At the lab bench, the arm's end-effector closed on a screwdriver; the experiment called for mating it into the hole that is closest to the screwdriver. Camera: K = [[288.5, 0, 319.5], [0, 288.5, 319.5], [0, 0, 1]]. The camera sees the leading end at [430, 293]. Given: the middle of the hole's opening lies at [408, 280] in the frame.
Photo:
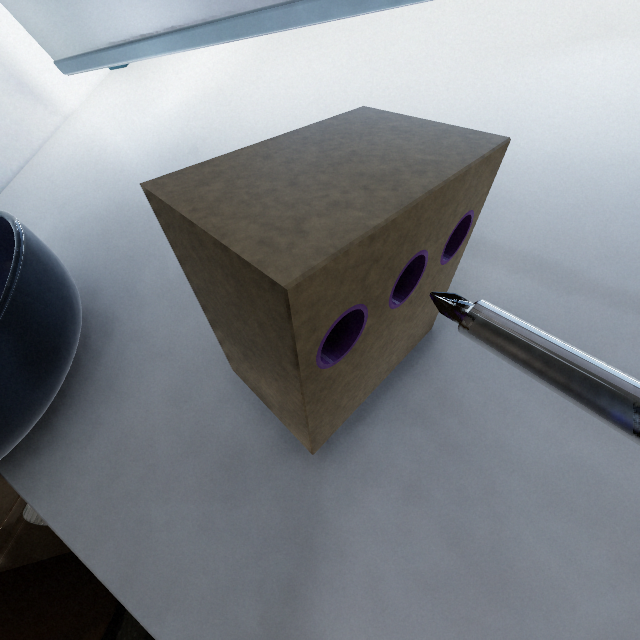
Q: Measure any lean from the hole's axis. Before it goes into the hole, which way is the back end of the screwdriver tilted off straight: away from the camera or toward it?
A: The back end is tilted 9° toward the camera.
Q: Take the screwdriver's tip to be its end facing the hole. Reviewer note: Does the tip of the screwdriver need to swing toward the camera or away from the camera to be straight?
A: The tip needs to swing 9° toward the camera.
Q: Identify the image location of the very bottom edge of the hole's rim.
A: [394, 304]
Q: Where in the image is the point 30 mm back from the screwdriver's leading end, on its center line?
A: [557, 365]
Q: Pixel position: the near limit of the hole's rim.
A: [400, 276]
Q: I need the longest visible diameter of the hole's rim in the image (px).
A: 58 px
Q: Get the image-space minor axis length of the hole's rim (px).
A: 18 px
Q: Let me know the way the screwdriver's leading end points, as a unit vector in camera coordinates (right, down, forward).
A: [-0.60, -0.53, 0.60]
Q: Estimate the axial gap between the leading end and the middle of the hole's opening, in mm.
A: 6.5 mm
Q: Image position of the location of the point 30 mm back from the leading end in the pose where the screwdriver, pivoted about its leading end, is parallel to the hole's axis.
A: [558, 361]
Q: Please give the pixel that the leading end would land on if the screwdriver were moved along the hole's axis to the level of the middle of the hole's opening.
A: [409, 282]
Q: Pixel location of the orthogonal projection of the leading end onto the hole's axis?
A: [430, 292]
